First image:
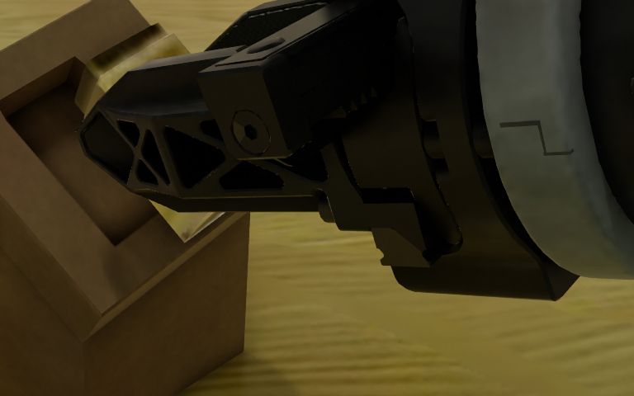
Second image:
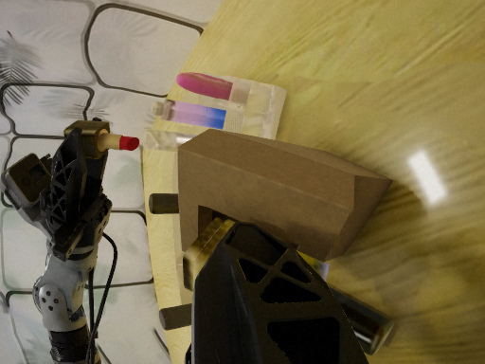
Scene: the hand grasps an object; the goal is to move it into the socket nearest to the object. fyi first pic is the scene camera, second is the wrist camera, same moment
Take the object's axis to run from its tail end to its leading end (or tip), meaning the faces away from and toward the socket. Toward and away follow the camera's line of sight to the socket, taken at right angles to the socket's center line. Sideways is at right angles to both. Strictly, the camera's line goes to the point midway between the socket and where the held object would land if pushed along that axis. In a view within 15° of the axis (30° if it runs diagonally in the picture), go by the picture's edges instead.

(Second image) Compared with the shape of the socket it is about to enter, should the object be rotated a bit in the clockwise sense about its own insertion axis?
No

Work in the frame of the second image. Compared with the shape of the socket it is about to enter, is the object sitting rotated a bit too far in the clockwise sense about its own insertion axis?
Yes

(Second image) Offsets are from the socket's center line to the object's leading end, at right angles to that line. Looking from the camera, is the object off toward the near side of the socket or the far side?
Near side

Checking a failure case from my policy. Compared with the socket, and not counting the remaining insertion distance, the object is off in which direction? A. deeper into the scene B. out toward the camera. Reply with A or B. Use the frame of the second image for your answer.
B

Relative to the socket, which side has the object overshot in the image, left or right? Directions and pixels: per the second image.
Right
